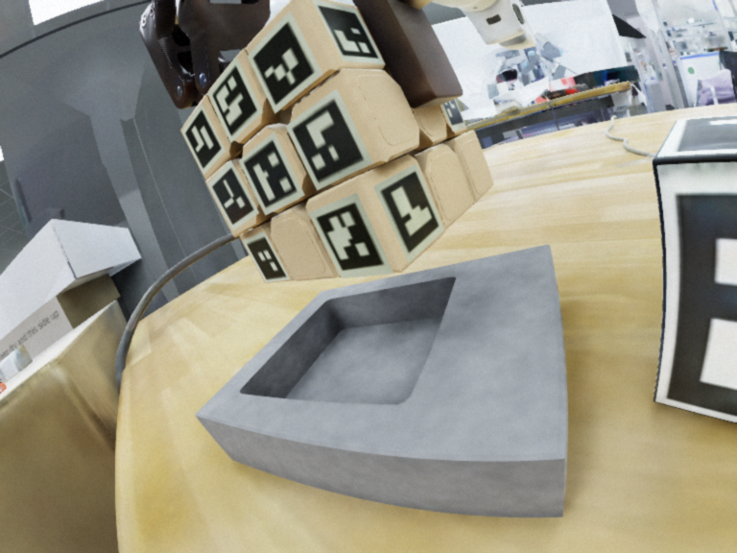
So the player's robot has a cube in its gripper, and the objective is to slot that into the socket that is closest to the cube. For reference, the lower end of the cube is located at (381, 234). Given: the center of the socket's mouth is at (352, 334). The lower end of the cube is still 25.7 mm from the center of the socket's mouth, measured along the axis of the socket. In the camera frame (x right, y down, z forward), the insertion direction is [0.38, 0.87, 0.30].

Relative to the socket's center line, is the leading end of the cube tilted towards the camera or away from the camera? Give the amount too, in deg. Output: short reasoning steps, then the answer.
If it were straight, the cube would be seen about 78° from end-on
It's seen about 78° from end-on
Its top leans 78 - 78 = 0°
So: 0°

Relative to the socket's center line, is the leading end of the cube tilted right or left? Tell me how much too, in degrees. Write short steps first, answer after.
Leading end at (381, 234)
50 mm back along its center line: (312, 78)
If it were straight, that would be at (314, 77)
The difference has a component of 2.7 px left
At about 3.53 px/mm, that's 2.7 / 3.53 = 0.8 mm
Its top leans asin(0.8 / 50) = 1° that way, so its leading end points right
So: right, 1°

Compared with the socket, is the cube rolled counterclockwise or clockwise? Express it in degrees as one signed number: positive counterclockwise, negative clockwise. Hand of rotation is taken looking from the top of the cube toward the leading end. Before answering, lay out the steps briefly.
Across its leading end, its midline runs from (323, 245) to (466, 218)
Matched to the socket, that would run from (310, 255) to (474, 208)
So it's rolled about 15° clockwise
So: -15

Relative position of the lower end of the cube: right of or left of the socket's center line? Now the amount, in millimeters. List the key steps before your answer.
Leading end at (381, 234), socket at (352, 334)
Gap along the axis ≈ 25.7 mm
Pushed straight in, it lands at (411, 308)
Its miss has a component of 64.5 px right
Scale that way ≈ 3.16 px/mm
Offset = 64.5 / 3.16 = 20.4 mm
So: right, 20.4 mm
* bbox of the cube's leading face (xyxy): [262, 184, 501, 286]
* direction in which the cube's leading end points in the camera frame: [0.39, 0.87, 0.31]
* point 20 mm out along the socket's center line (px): (325, 279)
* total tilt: 1°
